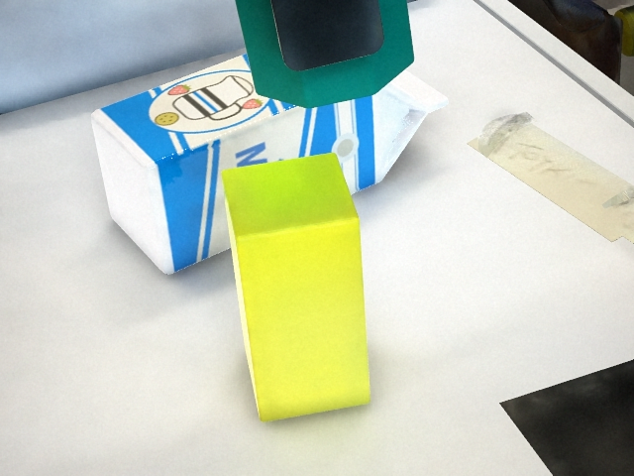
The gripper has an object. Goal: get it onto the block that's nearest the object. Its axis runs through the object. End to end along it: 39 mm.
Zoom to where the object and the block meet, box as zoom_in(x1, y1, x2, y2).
zoom_in(150, 0, 490, 340)
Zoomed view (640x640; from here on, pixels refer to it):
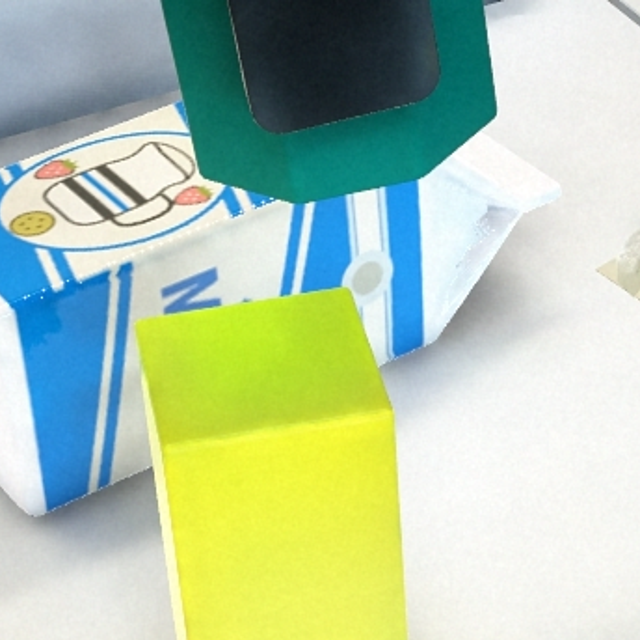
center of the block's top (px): [259, 362]
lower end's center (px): [342, 118]
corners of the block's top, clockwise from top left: [130, 316], [350, 281], [396, 412], [159, 450]
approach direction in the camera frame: [0.07, 0.79, 0.60]
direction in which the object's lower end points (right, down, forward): [0.16, 0.78, 0.61]
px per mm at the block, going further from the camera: 4.5
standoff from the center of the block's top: 24 mm
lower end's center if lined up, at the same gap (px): [243, 202]
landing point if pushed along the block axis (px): [353, 275]
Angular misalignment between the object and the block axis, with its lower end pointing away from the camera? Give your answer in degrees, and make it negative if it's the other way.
+0.6
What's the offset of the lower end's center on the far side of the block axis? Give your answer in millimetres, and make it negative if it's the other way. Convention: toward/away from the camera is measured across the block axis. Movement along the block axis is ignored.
+18
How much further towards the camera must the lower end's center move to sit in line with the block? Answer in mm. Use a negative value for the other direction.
+18
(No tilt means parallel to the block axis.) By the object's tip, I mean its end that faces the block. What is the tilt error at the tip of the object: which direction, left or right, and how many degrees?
Right, 5.4°
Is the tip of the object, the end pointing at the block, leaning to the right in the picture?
Yes
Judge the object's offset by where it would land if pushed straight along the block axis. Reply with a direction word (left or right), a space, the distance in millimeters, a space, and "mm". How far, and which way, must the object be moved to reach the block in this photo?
left 13 mm
